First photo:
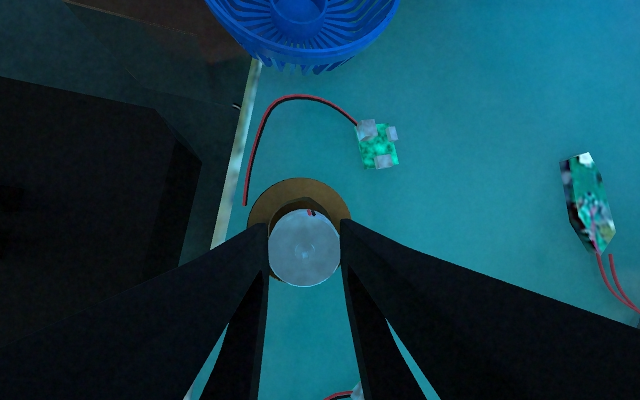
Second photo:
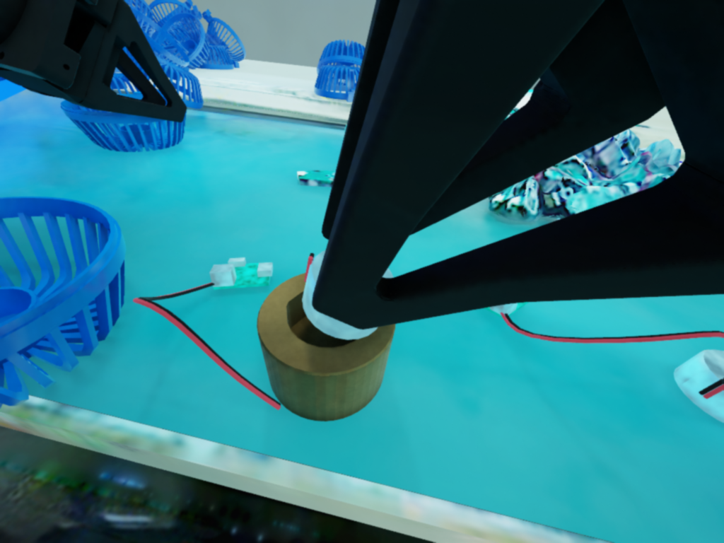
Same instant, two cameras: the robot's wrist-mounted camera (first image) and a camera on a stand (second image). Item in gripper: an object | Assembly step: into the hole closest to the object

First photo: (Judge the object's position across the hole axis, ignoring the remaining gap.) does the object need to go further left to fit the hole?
yes

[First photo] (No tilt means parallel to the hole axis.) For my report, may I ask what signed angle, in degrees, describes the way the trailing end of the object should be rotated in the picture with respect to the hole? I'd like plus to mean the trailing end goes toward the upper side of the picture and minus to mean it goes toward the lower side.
+12°

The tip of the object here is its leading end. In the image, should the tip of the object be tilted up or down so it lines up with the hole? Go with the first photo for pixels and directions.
down

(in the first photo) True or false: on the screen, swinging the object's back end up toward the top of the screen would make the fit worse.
False

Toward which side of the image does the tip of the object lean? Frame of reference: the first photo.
Right

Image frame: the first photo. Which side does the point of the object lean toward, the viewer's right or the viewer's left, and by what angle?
The viewer's right, 4°

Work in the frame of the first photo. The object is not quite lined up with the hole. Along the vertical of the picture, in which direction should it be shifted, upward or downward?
Upward

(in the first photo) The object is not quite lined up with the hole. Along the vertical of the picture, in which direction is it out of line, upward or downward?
Downward
